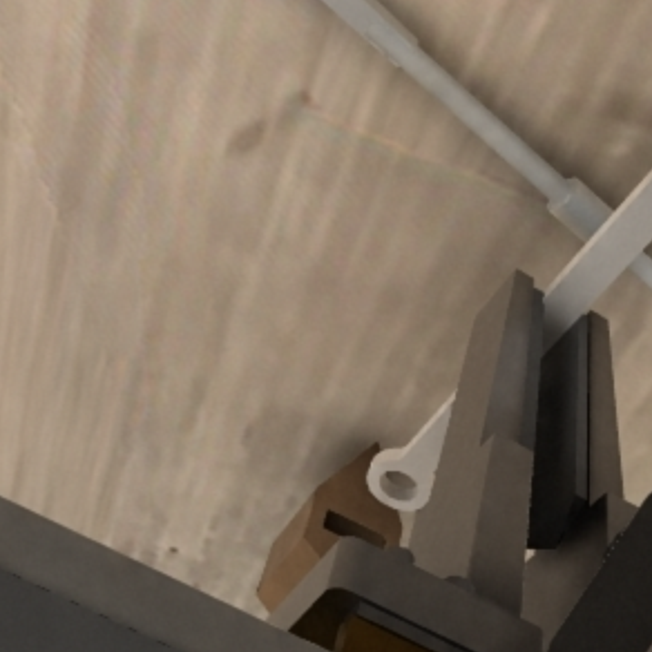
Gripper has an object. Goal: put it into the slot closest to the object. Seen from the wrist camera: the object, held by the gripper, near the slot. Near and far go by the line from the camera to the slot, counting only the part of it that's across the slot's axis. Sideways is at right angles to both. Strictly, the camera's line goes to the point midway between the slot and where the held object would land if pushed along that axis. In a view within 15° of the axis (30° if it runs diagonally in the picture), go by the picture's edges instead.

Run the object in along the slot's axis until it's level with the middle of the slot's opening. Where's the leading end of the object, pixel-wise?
[347, 539]
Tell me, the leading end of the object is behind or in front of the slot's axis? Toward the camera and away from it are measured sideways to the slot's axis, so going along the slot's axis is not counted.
in front
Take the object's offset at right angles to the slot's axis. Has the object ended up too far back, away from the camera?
No
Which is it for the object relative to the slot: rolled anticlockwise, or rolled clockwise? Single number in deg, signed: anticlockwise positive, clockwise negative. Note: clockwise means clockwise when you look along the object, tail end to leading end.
-7
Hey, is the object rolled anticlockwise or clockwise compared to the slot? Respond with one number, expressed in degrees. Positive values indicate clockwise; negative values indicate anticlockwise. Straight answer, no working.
7
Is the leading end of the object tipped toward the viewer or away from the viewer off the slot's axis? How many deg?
0 degrees
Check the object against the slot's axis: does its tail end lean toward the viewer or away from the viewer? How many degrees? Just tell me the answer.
0 degrees
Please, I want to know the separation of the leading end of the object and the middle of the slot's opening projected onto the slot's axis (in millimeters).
19.6 mm
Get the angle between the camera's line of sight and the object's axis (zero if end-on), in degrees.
40 degrees
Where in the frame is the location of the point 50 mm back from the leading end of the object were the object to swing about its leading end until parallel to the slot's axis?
[499, 366]
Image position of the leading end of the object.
[385, 496]
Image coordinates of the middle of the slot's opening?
[355, 532]
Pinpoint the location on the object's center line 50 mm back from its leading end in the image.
[500, 368]
